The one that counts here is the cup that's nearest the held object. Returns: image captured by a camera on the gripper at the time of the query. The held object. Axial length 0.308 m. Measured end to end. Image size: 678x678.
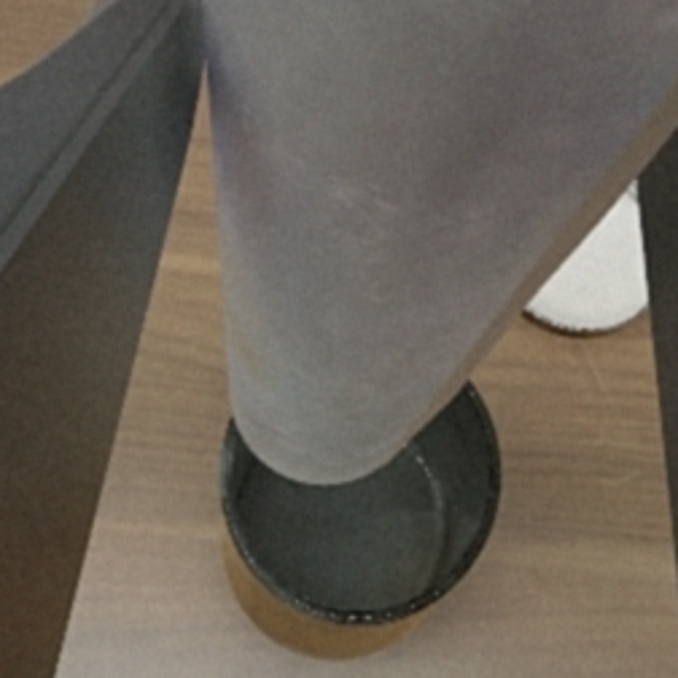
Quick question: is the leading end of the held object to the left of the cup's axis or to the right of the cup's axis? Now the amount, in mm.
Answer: left, 18.9 mm
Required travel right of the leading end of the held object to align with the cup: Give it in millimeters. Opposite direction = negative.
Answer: 18.9
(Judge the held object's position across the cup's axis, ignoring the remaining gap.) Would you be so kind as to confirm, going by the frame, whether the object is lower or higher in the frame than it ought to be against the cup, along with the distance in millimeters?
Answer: Lower, 9.4 mm
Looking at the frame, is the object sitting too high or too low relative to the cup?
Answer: Too low
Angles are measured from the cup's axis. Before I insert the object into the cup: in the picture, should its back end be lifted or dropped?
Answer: Lifted
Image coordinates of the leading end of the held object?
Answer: (328, 380)
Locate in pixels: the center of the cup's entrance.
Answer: (363, 463)
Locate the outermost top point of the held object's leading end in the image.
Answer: (334, 283)
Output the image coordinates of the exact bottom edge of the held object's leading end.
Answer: (321, 485)
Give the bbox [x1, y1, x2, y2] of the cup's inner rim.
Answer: [230, 334, 491, 610]
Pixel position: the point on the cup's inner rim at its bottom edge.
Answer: (357, 612)
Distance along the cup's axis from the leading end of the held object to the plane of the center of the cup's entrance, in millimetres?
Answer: Unclear from nearly end-on: probably 93 to 134 mm. A side view would settle it.
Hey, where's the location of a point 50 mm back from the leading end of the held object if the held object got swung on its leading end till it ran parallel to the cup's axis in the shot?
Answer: (345, 303)
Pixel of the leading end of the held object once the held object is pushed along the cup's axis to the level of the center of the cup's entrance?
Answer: (303, 492)
